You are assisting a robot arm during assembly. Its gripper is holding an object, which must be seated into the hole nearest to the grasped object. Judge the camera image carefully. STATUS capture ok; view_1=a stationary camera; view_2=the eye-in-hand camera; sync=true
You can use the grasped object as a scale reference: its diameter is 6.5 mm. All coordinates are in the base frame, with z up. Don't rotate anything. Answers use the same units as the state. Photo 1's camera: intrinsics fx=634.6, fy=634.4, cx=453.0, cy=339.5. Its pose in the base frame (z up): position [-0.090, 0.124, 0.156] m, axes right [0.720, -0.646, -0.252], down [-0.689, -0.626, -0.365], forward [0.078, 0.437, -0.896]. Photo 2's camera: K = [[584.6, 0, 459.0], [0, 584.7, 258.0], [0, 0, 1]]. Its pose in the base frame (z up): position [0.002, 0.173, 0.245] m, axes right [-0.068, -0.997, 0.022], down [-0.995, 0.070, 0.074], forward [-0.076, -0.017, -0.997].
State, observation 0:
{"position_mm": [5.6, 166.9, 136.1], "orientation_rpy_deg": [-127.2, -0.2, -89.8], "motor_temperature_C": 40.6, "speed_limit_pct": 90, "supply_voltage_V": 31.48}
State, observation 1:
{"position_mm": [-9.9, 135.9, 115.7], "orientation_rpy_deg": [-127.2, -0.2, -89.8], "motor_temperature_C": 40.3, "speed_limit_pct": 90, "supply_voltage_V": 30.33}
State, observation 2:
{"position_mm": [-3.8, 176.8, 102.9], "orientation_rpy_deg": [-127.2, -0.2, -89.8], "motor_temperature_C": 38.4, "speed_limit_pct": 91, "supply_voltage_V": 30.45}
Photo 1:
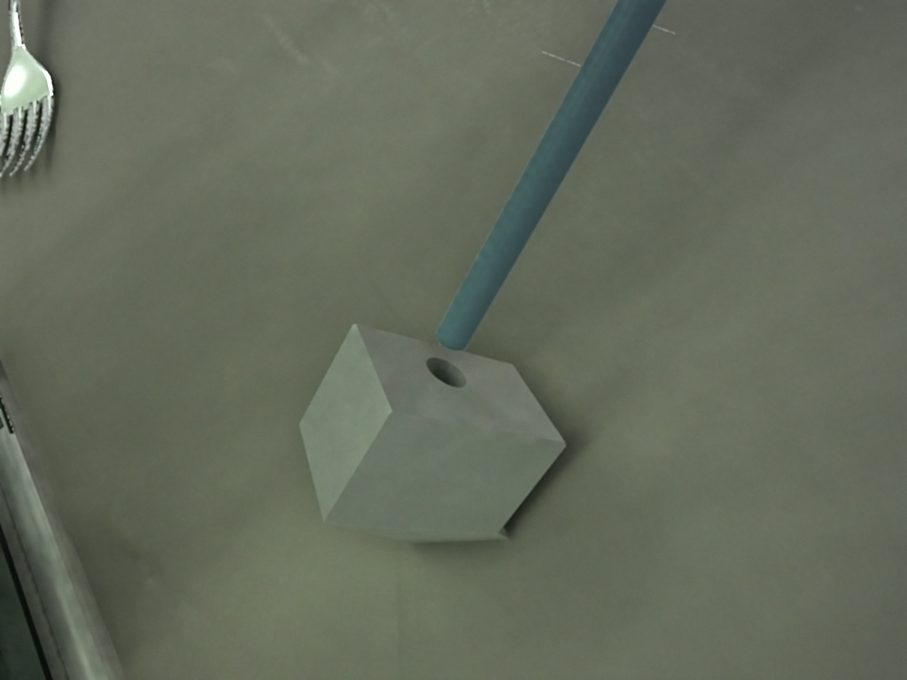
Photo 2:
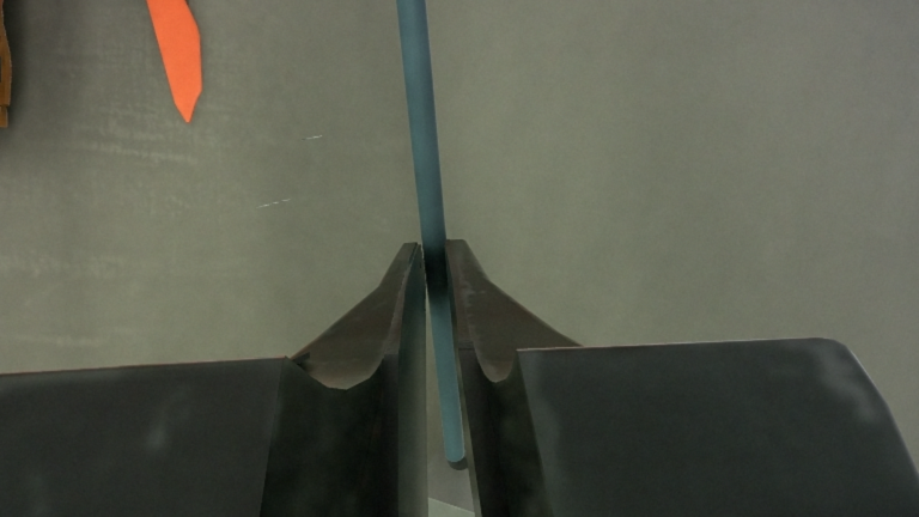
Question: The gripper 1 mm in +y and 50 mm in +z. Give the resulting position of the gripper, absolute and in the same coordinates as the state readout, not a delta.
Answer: [-3.8, 177.8, 152.9]

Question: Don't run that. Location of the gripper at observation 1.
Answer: [-9.9, 135.9, 115.7]

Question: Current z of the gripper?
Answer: 102.9

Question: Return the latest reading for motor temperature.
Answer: 38.4 C
